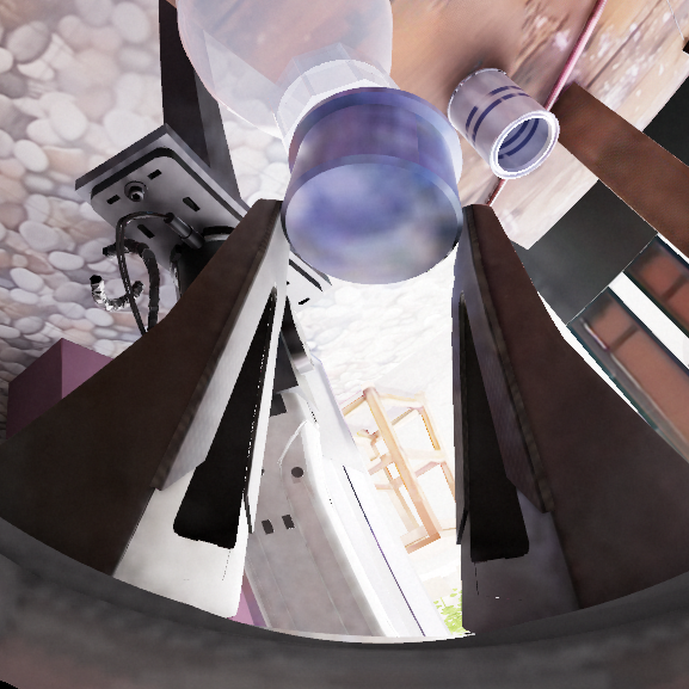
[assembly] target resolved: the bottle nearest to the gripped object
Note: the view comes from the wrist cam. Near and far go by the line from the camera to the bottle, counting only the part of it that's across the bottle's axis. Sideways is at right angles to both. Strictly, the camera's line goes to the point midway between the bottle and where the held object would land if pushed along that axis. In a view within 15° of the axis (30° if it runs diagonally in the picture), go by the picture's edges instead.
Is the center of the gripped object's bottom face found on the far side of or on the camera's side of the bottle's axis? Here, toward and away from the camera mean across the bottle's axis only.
far side

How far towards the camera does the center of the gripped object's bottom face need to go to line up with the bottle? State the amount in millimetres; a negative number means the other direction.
1.7
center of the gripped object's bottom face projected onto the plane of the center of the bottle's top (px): x=362, y=139
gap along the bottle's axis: 7.3 mm
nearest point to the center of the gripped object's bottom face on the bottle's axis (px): x=363, y=159
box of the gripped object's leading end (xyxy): [290, 86, 461, 222]
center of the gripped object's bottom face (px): x=375, y=160

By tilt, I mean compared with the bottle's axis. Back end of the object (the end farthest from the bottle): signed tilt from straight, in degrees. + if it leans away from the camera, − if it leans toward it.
-12°
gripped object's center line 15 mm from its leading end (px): x=372, y=210
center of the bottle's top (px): x=351, y=138

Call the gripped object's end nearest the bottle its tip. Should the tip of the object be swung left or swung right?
It should be swung left.

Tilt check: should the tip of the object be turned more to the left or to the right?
left
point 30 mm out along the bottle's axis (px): x=411, y=239
